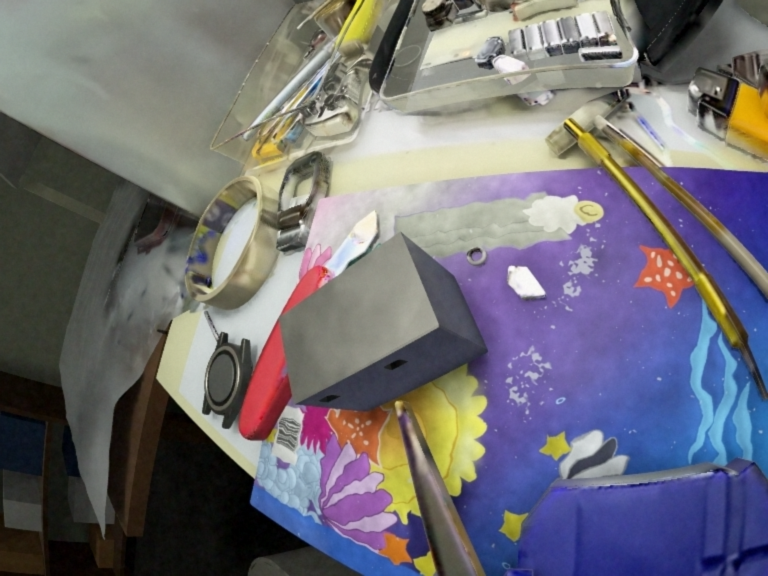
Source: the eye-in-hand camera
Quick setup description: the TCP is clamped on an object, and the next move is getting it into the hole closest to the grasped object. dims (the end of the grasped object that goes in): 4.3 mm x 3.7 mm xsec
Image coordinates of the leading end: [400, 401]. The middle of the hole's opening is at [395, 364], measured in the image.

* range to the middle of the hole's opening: 9.8 cm
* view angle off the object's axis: 65 degrees
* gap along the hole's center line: 11 mm
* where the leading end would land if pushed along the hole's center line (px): [387, 360]
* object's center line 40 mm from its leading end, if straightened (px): [453, 560]
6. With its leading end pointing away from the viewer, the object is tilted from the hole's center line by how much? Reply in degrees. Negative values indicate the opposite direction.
+11
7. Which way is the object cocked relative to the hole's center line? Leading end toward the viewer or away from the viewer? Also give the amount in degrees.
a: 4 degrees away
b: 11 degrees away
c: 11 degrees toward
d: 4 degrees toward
b
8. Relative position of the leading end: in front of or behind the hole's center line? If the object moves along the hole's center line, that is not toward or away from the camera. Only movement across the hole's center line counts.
in front
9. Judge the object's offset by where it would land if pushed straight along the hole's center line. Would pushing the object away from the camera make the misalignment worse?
No
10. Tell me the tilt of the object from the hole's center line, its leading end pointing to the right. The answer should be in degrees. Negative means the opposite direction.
-1
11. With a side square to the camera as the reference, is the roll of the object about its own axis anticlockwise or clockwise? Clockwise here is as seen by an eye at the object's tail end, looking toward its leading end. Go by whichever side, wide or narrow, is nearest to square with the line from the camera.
anticlockwise
